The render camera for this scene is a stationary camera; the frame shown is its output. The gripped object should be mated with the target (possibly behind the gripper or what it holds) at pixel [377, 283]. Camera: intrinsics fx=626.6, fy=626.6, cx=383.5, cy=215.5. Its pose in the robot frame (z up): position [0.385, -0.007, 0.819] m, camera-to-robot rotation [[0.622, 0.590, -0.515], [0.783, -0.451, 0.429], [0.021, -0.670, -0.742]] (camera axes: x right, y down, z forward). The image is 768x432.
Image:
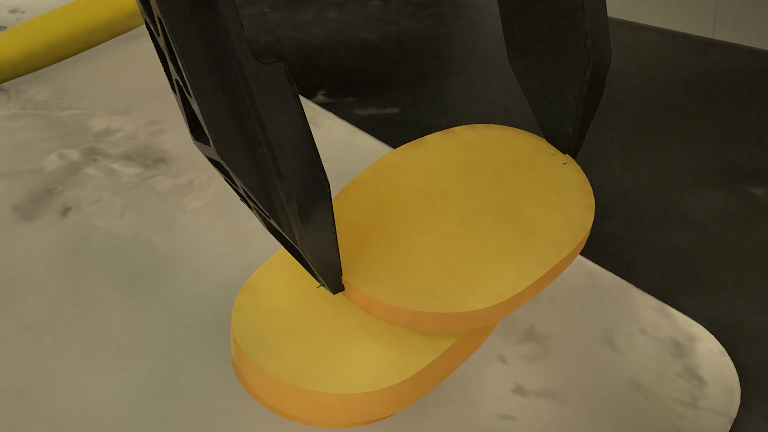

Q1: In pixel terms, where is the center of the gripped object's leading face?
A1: [461, 224]
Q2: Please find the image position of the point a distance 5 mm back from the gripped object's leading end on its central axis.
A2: [464, 210]
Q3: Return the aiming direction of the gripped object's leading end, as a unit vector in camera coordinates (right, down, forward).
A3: [-0.04, 0.67, 0.74]
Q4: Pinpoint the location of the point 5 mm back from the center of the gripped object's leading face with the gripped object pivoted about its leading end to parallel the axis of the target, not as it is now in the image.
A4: [463, 210]
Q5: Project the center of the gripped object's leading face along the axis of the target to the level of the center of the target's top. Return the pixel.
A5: [458, 238]
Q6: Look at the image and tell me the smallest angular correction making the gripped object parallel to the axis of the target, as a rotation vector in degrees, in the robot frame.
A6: [1, -1, 0]
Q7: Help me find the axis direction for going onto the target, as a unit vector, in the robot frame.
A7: [0.00, 0.00, -1.00]
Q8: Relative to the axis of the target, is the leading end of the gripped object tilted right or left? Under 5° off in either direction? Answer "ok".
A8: ok
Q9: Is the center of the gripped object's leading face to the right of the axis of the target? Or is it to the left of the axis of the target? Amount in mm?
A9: Right, 19.0 mm
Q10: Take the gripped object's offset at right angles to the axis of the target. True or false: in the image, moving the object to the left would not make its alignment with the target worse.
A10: True
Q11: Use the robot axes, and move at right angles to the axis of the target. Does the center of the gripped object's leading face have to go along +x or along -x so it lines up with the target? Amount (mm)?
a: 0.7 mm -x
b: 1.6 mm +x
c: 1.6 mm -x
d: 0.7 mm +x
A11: c
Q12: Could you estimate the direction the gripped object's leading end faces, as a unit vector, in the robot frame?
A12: [-0.01, -0.02, -1.00]
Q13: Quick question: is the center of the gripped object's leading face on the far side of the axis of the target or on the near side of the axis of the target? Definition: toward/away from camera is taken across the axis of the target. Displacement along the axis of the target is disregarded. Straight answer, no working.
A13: Far side
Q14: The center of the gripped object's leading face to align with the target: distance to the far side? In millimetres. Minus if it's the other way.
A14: -16.8
